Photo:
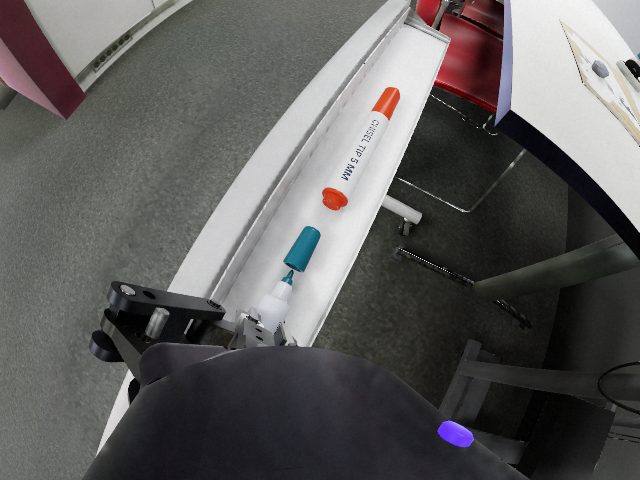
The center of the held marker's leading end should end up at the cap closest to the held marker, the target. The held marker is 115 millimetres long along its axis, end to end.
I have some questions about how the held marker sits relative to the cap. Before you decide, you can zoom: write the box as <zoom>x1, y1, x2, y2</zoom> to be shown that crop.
<zoom>240, 220, 340, 320</zoom>
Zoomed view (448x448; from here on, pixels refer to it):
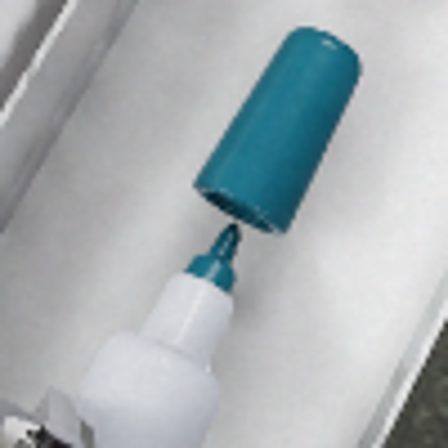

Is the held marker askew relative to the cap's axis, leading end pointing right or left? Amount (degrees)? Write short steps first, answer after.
Leading end at [237, 221]
30 mm back along its center line: [150, 397]
If it were straight, that would be at [141, 399]
The difference has a component of 7.0 px right
At about 7.03 px/mm, that's 7.0 / 7.03 = 1.0 mm
Its rear end leans asin(1.0 / 30) = 2° that way, so its leading end points left
Answer: 2° left

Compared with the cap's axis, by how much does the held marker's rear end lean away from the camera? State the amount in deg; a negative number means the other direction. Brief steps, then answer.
If it were straight, the held marker would be seen about 81° from end-on
It's seen about 67° from end-on
Its rear end leans 81 - 67 = 14° closer to the camera, so its leading end points farther from the camera
Answer: -14

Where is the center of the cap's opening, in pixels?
[237, 212]

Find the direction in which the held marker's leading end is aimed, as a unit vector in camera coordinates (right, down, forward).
[0.37, -0.78, 0.50]

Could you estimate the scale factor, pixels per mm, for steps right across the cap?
6.7

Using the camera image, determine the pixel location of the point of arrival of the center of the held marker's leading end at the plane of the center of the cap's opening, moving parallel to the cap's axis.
[241, 214]

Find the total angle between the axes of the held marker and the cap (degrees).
14
